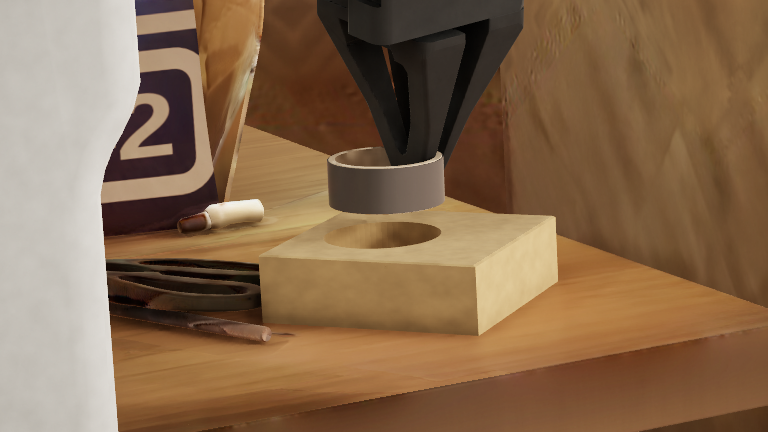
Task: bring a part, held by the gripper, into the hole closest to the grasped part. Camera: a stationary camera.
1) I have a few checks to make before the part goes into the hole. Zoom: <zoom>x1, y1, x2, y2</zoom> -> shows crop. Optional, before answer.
<zoom>210, 120, 480, 390</zoom>
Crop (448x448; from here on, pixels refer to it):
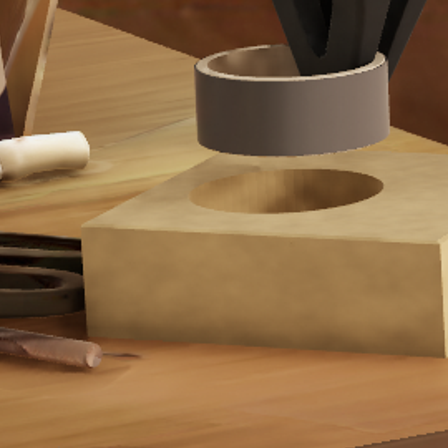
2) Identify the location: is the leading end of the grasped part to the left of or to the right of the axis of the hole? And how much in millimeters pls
2.4 mm right
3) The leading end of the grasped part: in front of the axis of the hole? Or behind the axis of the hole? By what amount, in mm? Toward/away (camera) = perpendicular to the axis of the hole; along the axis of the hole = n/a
6.3 mm behind
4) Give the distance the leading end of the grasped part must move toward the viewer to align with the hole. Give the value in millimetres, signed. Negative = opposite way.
6.3
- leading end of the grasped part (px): (293, 137)
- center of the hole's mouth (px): (285, 190)
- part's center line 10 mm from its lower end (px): (291, 95)
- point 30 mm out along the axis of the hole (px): (278, 63)
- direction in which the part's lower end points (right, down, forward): [0.04, 0.98, 0.21]
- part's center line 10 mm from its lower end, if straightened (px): (291, 95)
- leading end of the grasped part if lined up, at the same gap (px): (283, 143)
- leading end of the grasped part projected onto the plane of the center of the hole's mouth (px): (296, 184)
